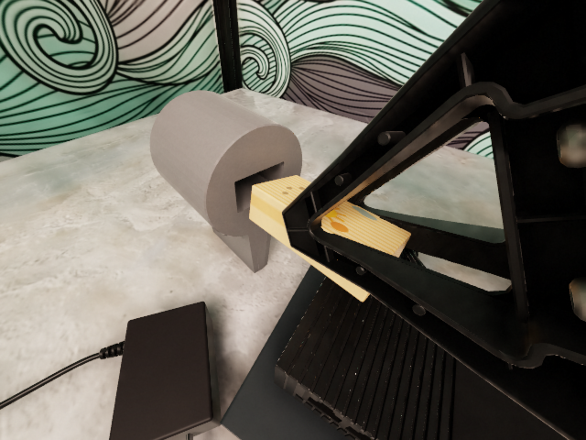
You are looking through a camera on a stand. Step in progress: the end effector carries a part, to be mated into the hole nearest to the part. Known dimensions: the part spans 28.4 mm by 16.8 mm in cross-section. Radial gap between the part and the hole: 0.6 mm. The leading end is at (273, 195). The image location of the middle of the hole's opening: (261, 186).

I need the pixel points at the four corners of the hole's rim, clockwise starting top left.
(234, 182), (284, 161), (282, 190), (237, 213)

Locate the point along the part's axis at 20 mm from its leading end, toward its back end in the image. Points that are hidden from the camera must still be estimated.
(305, 214)

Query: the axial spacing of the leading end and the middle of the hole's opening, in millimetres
9.0

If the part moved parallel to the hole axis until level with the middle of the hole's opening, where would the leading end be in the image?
(261, 186)

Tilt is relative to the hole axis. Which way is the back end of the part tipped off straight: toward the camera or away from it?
The back end is tipped toward the camera.

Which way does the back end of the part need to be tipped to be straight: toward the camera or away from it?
The back end needs to be tipped away from the camera.

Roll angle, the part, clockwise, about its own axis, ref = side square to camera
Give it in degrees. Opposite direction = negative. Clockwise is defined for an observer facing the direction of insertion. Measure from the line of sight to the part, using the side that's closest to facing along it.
-34

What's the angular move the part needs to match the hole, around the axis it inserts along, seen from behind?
12 degrees counterclockwise

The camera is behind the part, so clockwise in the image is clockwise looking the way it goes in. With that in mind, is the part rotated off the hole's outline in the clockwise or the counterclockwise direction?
It's rotated off in the clockwise direction.

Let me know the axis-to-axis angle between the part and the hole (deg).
4
